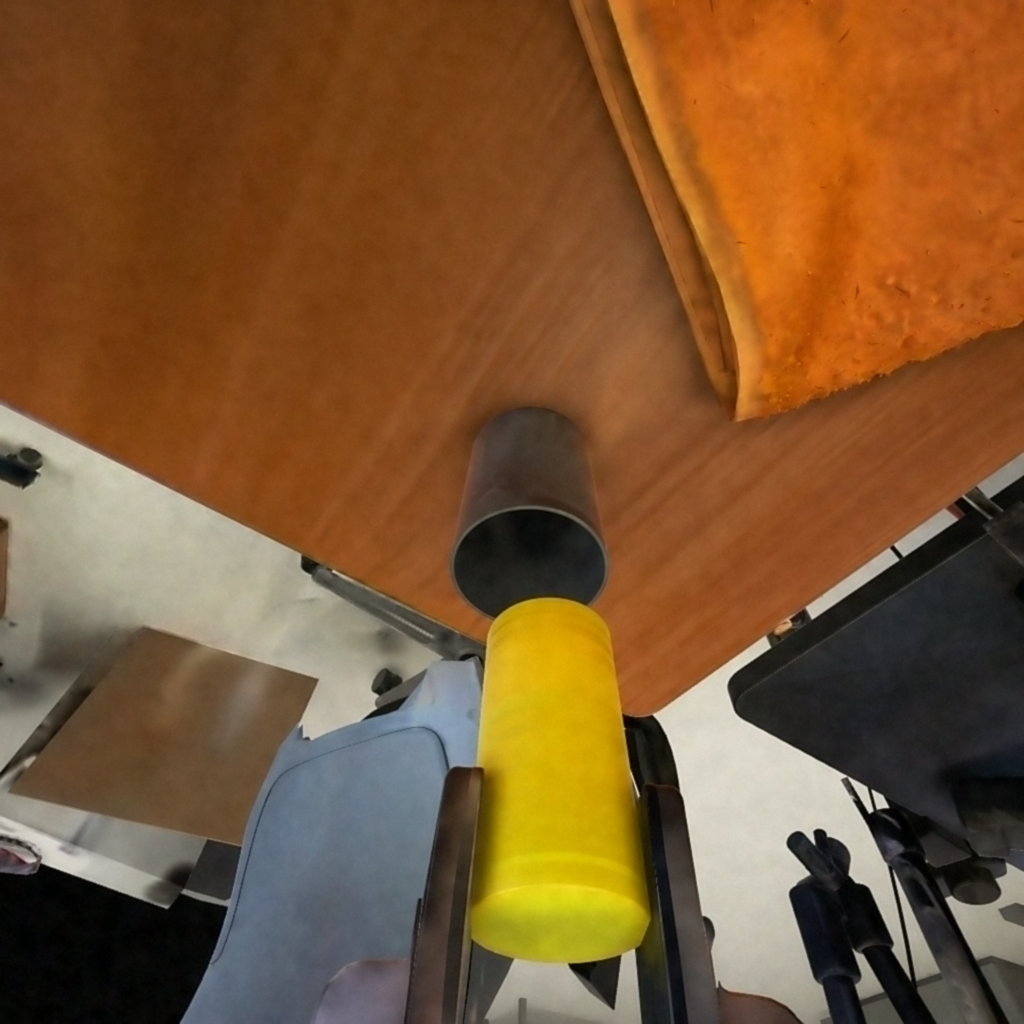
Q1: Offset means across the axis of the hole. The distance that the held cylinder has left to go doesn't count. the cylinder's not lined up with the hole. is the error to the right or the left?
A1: to the right

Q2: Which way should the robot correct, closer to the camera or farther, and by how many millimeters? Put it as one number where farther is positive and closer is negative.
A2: -1.7 mm

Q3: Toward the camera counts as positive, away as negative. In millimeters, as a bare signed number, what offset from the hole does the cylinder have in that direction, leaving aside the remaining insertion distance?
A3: -1.7
